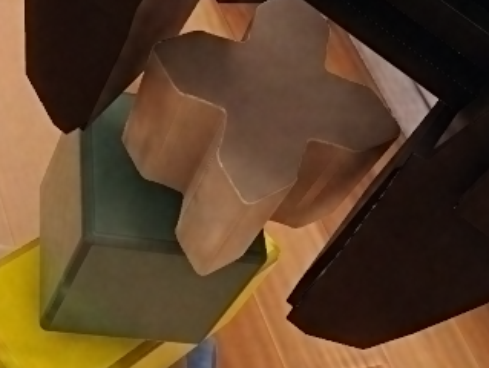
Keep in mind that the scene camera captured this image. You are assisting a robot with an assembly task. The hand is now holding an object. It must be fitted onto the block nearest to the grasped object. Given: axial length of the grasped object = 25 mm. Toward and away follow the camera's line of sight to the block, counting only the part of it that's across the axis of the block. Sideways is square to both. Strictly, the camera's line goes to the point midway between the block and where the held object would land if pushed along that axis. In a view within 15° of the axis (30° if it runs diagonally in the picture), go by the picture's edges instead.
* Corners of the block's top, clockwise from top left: [79, 80], [248, 107], [273, 259], [85, 238]
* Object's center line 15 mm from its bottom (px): [255, 126]
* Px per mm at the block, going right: 6.5
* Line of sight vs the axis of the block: 41.6 degrees
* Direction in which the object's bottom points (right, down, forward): [-0.18, 0.45, 0.88]
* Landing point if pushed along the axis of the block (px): [212, 197]
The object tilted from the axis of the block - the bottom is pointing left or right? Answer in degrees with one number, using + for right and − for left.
1.8
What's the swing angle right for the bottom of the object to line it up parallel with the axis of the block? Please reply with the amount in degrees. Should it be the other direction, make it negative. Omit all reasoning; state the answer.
-1.8
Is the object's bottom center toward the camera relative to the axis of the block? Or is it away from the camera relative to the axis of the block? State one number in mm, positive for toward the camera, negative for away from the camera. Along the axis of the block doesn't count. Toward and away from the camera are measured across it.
1
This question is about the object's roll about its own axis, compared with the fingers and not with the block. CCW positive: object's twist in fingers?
-23.0°
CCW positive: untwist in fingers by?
+23.0°
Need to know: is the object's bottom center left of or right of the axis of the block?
Right
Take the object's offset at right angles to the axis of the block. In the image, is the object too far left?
No
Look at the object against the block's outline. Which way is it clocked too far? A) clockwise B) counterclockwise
B
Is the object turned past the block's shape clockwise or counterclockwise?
counterclockwise
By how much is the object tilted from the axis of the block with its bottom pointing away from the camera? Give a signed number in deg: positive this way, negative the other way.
13.0
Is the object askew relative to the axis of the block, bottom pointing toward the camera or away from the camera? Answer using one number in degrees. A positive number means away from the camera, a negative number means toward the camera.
13.0
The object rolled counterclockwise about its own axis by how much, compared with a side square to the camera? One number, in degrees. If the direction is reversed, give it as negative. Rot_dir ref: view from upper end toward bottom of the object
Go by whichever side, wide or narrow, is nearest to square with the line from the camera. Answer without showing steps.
-32.0
